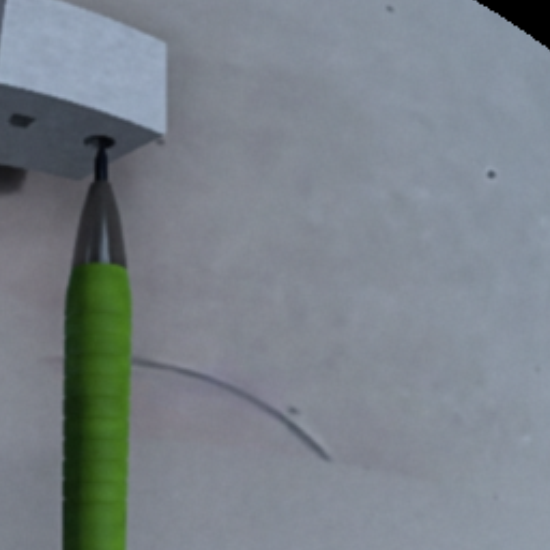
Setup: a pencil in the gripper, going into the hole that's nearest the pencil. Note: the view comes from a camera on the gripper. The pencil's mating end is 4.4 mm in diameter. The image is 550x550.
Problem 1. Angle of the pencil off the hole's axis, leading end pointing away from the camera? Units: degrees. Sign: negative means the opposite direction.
1
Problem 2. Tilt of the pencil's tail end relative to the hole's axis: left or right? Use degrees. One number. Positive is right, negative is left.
0
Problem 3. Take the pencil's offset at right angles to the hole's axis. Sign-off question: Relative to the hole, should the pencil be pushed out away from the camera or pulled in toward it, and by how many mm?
Out away from the camera, 4.0 mm
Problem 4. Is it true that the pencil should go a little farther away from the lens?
Yes
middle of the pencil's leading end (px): (101, 144)
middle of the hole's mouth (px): (99, 142)
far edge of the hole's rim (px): (99, 149)
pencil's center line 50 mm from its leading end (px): (94, 447)
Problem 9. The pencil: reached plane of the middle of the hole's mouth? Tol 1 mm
no
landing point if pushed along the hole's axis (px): (102, 130)
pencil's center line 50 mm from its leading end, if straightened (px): (91, 447)
